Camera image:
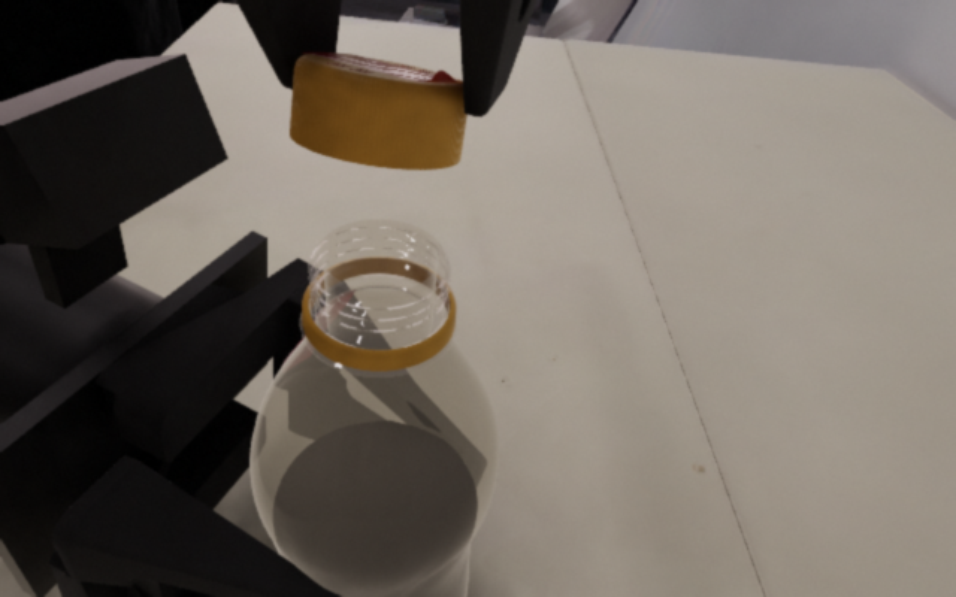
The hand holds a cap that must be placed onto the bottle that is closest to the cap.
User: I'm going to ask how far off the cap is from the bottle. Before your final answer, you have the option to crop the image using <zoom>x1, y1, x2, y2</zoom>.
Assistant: <zoom>210, 0, 660, 450</zoom>
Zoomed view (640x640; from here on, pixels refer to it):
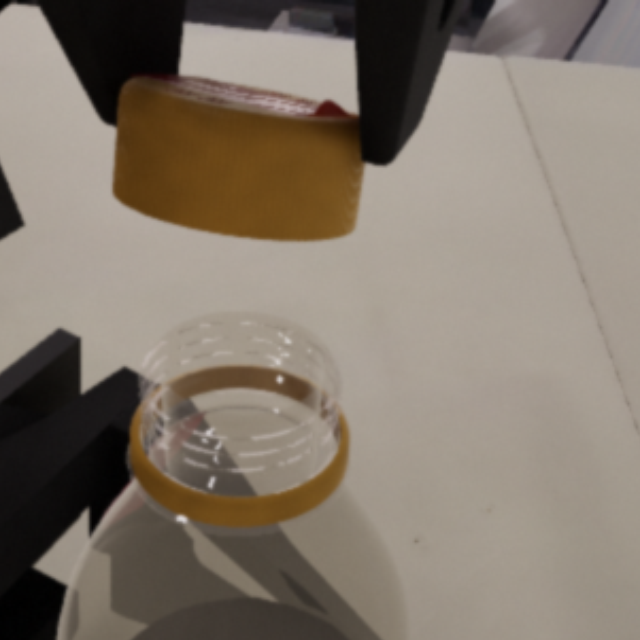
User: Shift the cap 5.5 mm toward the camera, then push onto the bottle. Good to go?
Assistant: No. Swing the cap's tail end 6° left and 14° toward the camera, pivoting on its lower end. Then make that move, and guide it straight on.
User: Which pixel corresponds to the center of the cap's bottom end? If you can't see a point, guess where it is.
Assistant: (237, 206)
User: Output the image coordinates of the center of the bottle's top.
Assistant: (243, 361)
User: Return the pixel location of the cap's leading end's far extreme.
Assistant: (234, 181)
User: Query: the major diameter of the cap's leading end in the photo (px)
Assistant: 246 px
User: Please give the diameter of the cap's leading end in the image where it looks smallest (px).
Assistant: 55 px
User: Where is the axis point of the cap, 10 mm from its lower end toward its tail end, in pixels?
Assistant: (246, 122)
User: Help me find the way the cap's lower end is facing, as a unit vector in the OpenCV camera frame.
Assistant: [-0.17, 0.89, 0.42]
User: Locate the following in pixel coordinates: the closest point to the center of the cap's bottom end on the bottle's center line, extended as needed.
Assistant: (243, 227)
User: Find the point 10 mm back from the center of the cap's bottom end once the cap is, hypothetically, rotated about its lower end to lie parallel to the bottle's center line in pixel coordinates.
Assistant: (237, 127)
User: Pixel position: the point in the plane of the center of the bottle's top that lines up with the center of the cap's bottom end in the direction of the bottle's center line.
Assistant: (237, 337)
